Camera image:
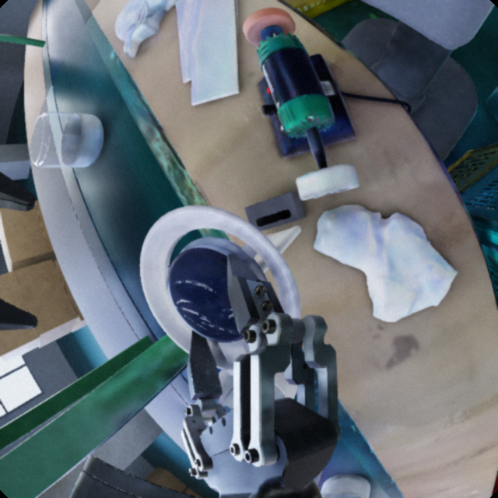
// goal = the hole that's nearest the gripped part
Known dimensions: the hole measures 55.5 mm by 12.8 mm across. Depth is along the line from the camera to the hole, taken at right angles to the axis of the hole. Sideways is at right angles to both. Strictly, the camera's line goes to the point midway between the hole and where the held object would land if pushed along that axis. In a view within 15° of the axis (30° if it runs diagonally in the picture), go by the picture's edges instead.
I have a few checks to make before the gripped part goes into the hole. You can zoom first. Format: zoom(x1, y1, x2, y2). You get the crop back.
zoom(220, 170, 350, 300)
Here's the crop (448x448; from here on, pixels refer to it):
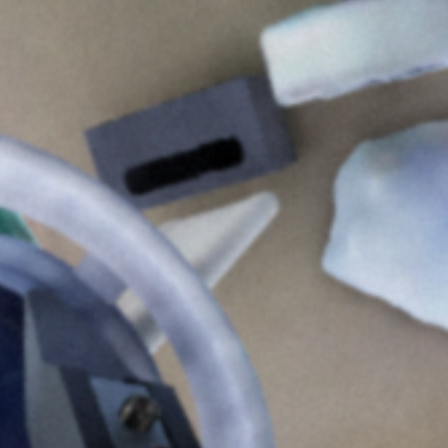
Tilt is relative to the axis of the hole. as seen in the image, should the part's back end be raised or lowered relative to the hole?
it should be raised.
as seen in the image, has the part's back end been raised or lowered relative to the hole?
it's been lowered.
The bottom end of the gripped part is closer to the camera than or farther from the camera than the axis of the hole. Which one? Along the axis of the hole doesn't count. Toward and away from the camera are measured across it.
Closer
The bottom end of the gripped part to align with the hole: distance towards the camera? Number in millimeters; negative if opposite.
-8.3
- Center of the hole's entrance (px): (182, 166)
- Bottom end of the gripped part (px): (218, 218)
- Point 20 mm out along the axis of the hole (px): (166, 171)
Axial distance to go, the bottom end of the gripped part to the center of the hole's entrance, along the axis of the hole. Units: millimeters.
Can't tell exactly from this far: about 0 to 25 mm. A closer look would help.
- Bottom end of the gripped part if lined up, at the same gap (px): (175, 168)
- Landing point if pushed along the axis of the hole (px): (224, 215)
